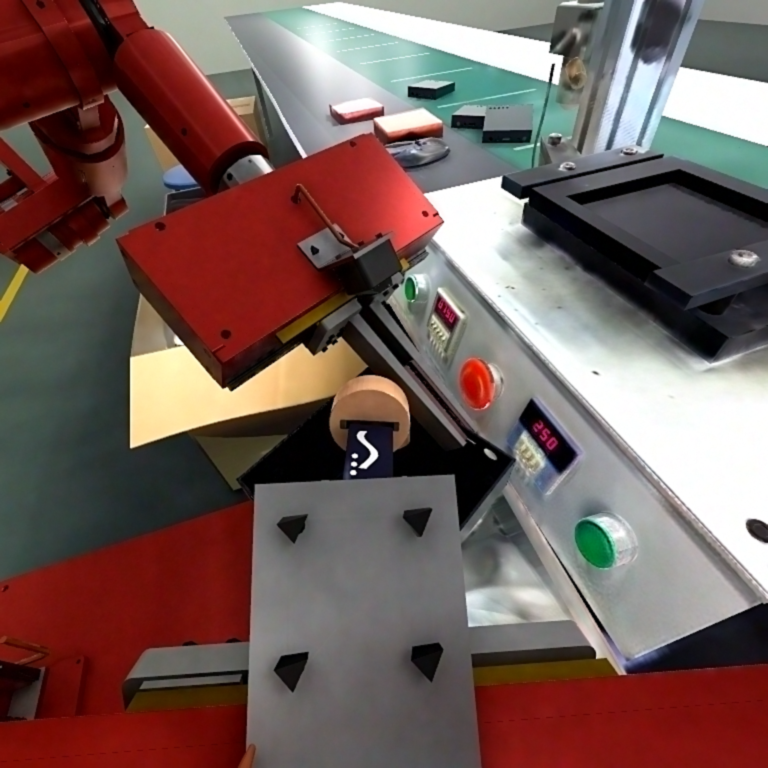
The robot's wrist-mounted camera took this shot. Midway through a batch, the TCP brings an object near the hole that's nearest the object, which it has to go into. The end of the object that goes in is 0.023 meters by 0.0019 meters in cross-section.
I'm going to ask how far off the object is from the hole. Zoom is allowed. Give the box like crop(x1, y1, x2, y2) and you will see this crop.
crop(320, 390, 420, 490)
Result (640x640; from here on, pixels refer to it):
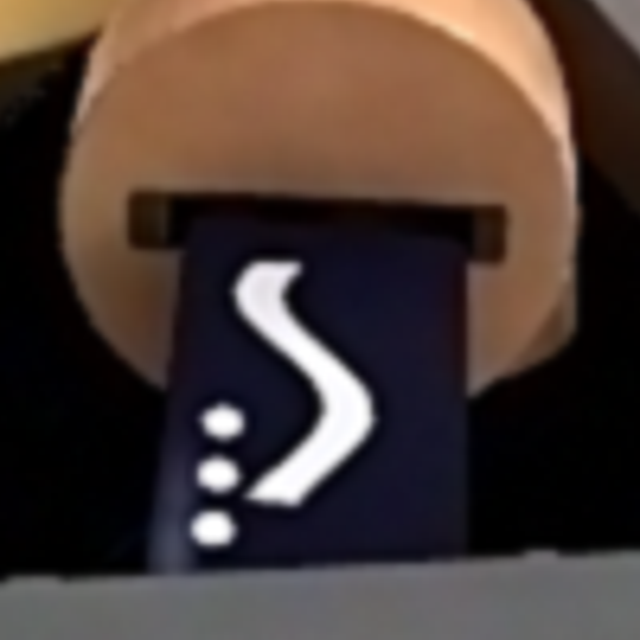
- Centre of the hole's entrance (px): (317, 226)
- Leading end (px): (327, 231)
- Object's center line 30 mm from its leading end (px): (311, 523)
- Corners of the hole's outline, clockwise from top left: (160, 194), (476, 208), (472, 259), (160, 245)
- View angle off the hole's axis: 31 deg
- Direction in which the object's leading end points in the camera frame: [0.01, -0.62, 0.78]
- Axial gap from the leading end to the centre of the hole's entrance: 3.7 mm
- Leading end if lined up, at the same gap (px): (316, 250)
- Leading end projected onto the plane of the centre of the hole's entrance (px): (328, 208)

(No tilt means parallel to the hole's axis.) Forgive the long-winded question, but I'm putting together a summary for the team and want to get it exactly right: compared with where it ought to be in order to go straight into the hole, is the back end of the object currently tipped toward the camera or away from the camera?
Away

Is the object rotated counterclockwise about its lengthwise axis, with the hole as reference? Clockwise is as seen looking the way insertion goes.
No

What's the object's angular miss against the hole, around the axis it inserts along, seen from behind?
4 degrees clockwise

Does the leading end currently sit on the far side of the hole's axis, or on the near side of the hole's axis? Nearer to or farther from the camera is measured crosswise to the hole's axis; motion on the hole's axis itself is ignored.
Near side
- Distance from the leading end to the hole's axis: 2.0 mm
